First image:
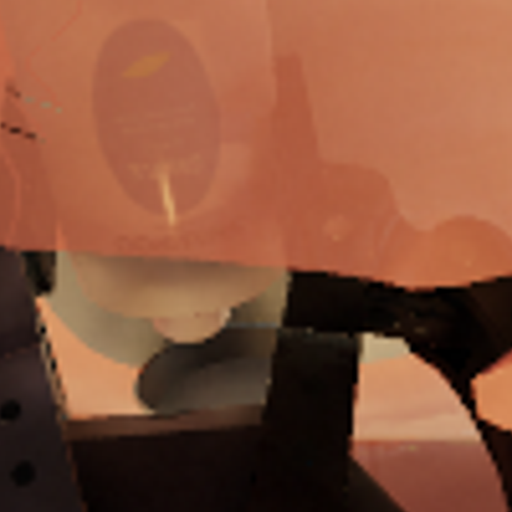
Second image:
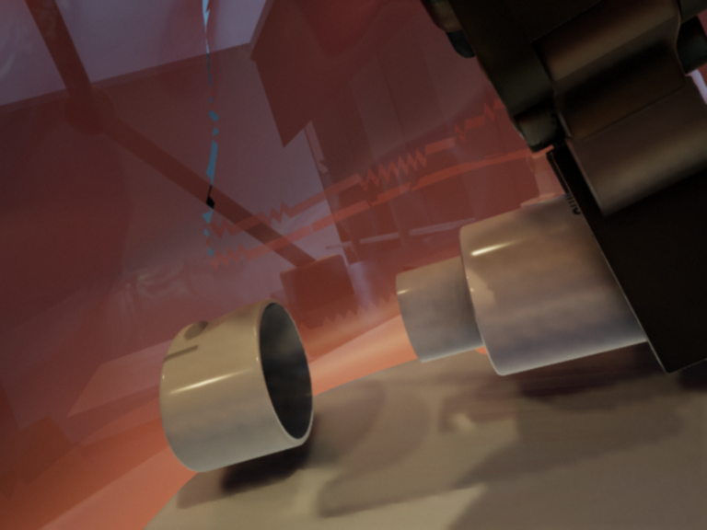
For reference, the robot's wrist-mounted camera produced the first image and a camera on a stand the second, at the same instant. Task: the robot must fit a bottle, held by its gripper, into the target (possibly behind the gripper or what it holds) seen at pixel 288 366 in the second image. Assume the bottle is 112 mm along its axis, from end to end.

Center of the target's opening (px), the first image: (219, 370)
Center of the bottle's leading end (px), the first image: (190, 310)
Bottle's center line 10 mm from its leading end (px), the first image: (184, 281)
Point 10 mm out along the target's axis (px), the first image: (208, 346)
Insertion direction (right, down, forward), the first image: [0.27, 0.73, 0.62]
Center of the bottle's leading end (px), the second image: (410, 317)
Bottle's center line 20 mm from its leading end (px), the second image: (511, 289)
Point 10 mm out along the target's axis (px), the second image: (335, 351)
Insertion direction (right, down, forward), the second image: [-0.95, 0.31, 0.08]
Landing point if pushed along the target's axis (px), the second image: (285, 356)
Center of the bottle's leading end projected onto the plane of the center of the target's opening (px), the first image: (218, 377)

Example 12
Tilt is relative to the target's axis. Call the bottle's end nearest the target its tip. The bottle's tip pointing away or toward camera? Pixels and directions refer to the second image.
away

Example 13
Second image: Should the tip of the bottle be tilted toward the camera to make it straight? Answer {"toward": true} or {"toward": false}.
{"toward": true}

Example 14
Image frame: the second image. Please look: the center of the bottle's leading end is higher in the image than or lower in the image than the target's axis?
Higher

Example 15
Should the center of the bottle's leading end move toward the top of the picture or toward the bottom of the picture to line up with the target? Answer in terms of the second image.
Down

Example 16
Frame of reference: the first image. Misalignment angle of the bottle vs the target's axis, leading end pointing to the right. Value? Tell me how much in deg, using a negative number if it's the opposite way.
-9

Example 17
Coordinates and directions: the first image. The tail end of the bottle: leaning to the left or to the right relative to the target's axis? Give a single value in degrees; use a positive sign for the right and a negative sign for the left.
9
